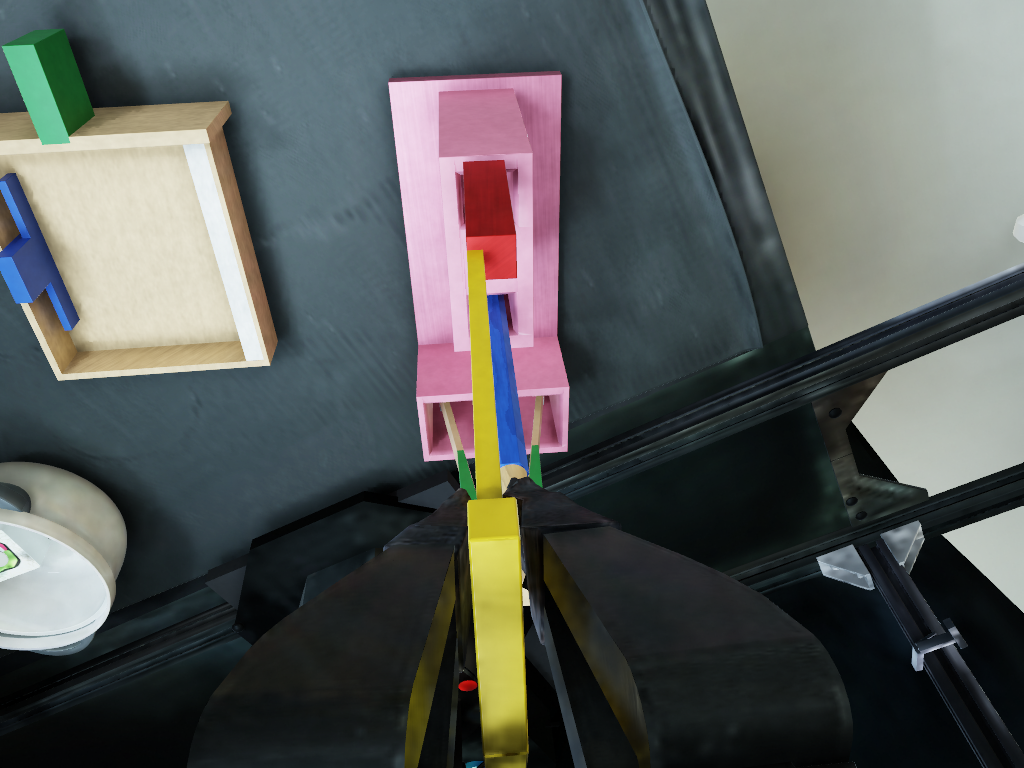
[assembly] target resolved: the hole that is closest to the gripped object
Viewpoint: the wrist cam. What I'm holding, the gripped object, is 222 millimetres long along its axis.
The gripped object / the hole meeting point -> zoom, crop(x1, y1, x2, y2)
crop(380, 90, 540, 250)
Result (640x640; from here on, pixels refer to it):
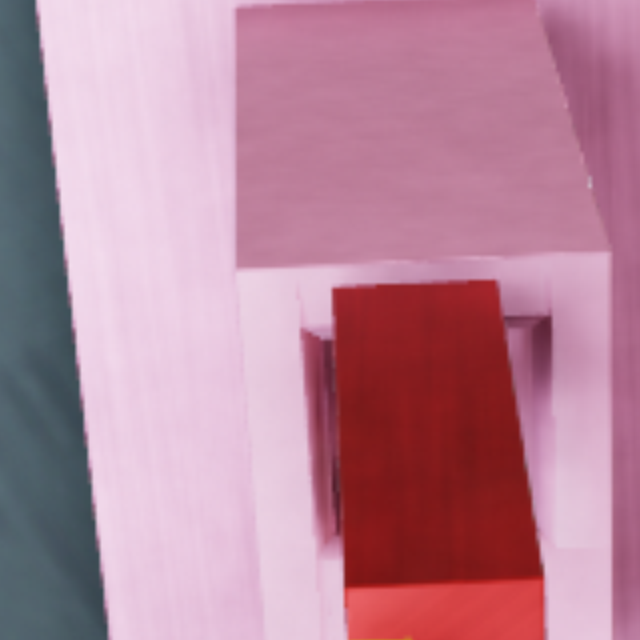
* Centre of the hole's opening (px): [431, 440]
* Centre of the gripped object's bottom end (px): [418, 361]
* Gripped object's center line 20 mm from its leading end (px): [427, 452]
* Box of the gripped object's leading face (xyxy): [331, 277, 502, 442]
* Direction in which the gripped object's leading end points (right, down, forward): [-0.07, -0.61, 0.79]
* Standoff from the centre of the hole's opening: 1.0 mm
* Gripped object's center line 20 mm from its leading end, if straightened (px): [429, 447]
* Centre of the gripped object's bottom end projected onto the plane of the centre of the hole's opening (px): [417, 357]

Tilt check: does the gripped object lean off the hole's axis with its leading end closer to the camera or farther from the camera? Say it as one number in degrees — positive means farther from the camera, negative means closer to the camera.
-1

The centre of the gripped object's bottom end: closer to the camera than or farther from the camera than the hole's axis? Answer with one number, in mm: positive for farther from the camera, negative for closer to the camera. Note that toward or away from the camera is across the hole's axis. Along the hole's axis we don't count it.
-8.1

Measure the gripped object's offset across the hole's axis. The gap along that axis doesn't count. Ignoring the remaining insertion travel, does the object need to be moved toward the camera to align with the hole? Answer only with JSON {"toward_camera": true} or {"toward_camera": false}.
{"toward_camera": false}

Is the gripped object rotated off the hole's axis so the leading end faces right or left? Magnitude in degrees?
1 degree right
